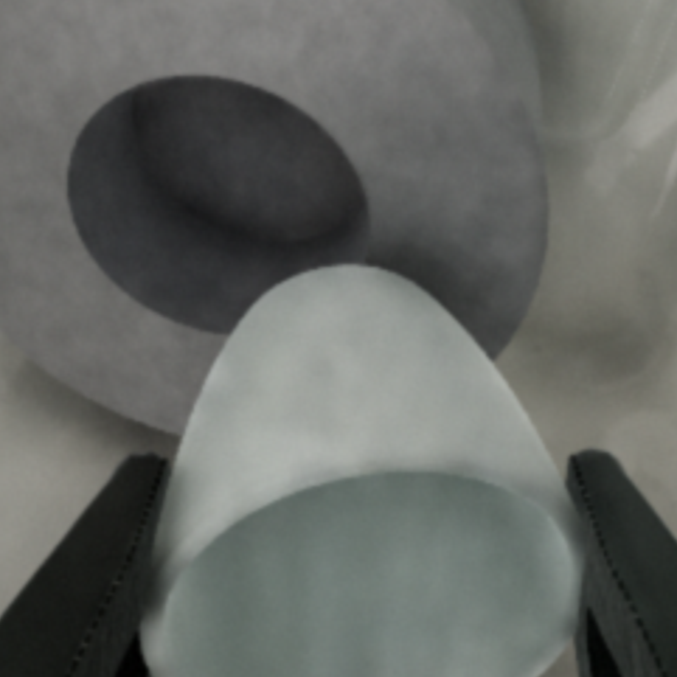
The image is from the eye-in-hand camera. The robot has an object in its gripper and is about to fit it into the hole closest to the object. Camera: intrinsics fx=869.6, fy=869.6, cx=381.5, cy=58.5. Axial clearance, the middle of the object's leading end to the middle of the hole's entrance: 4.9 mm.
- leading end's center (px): [339, 343]
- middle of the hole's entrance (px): [216, 214]
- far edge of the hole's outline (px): [182, 324]
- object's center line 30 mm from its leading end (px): [365, 549]
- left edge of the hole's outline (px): [69, 161]
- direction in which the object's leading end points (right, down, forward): [-0.14, -0.42, 0.90]
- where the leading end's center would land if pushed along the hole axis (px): [345, 318]

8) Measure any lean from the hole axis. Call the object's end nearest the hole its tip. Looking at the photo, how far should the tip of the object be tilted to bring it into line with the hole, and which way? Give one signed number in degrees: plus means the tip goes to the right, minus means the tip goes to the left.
14°

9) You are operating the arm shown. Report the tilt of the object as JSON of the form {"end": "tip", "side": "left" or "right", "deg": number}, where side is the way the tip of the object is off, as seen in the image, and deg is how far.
{"end": "tip", "side": "left", "deg": 14}

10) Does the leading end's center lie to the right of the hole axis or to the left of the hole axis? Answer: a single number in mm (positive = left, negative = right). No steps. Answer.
-21.5

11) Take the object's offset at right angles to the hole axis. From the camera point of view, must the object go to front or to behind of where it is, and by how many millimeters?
To front, 9.5 mm

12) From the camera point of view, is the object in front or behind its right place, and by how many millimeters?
Behind, 9.5 mm
